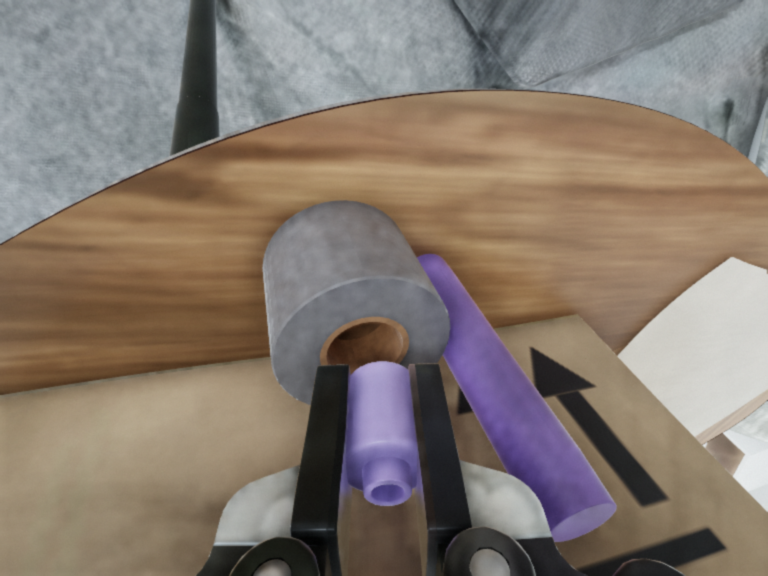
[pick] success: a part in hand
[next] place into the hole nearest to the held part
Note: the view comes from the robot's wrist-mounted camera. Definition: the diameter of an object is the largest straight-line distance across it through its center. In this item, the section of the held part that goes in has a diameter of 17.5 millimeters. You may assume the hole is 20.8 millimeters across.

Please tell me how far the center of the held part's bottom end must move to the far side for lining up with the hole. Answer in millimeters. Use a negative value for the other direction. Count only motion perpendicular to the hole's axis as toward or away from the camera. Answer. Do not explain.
5.6
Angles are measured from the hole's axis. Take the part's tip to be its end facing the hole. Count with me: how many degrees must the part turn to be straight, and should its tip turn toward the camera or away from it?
5 degrees, toward the camera.
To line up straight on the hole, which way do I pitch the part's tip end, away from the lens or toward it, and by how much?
Toward the lens, 5°
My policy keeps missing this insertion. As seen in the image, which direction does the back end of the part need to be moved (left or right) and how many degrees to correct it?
Right, 13 degrees
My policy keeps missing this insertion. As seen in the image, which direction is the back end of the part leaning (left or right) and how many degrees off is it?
Left, 13 degrees
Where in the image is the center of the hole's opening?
[365, 351]
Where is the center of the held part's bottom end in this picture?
[381, 384]
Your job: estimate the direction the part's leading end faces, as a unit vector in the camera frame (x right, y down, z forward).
[-0.03, -0.58, 0.81]
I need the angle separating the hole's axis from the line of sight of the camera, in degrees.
48 deg
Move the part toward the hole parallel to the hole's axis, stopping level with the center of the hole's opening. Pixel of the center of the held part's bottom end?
[365, 336]
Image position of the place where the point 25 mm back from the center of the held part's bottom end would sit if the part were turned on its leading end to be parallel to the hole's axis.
[417, 488]
